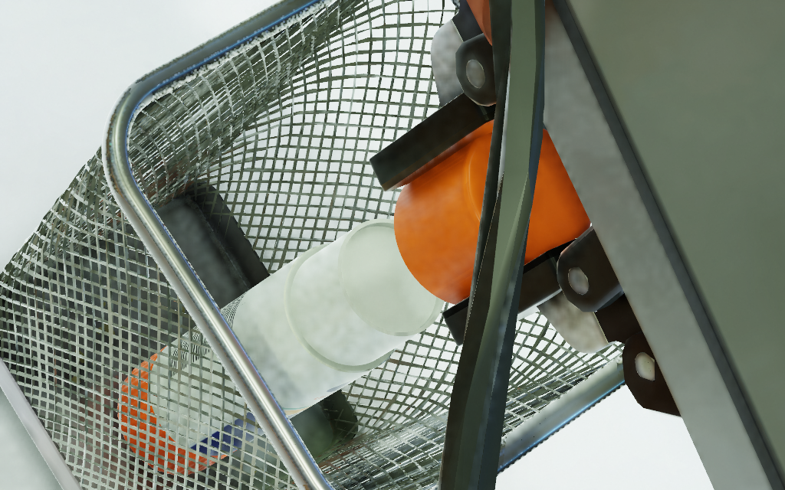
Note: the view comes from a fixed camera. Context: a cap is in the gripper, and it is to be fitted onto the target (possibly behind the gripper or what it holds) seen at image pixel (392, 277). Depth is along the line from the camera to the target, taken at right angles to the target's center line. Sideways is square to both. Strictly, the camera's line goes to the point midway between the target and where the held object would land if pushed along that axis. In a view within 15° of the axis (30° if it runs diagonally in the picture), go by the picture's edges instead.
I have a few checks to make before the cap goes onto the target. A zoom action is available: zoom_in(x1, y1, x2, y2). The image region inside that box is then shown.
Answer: zoom_in(250, 100, 620, 470)
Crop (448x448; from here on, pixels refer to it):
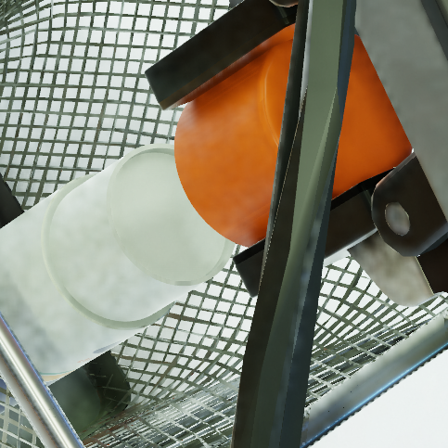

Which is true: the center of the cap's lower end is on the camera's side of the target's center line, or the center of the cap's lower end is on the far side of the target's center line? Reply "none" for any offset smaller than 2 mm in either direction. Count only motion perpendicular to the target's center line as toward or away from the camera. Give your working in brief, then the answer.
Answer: Leading end at (251, 164), target at (172, 214)
Gap along the axis ≈ 31.5 mm
Pushed straight on, it lands at (150, 228)
Its miss has a component of 26.1 px towards the camera
Scale that way ≈ 5.14 px/mm
Offset = 26.1 / 5.14 = 5.1 mm
So: camera's side

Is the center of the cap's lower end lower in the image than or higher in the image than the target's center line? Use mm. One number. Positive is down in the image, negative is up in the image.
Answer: 0.1

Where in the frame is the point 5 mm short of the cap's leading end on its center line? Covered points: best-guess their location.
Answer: (268, 154)

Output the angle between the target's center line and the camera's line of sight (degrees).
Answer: 36 degrees

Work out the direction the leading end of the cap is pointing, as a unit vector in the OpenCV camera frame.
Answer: [-0.49, 0.32, 0.81]

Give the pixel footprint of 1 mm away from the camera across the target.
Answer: 5.1

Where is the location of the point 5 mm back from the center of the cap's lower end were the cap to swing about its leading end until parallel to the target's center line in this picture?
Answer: (268, 153)
